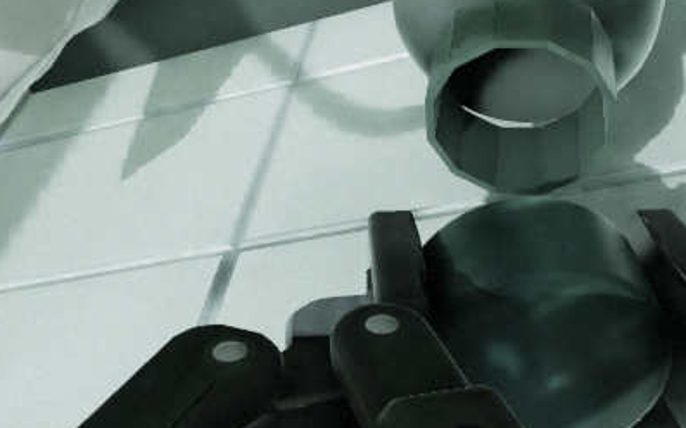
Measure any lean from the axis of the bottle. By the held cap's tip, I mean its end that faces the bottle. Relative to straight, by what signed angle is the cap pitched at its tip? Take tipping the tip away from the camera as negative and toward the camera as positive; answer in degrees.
-9°
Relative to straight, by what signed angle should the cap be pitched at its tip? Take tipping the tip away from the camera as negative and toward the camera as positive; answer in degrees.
+9°
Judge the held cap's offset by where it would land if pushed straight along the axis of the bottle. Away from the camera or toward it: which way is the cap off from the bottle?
away
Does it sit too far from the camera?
Yes.
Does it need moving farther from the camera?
No.
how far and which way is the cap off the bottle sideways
0.8 mm right
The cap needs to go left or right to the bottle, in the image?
Left
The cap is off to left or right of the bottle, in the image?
Right
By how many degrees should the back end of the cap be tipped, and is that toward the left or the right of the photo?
11°, toward the left.
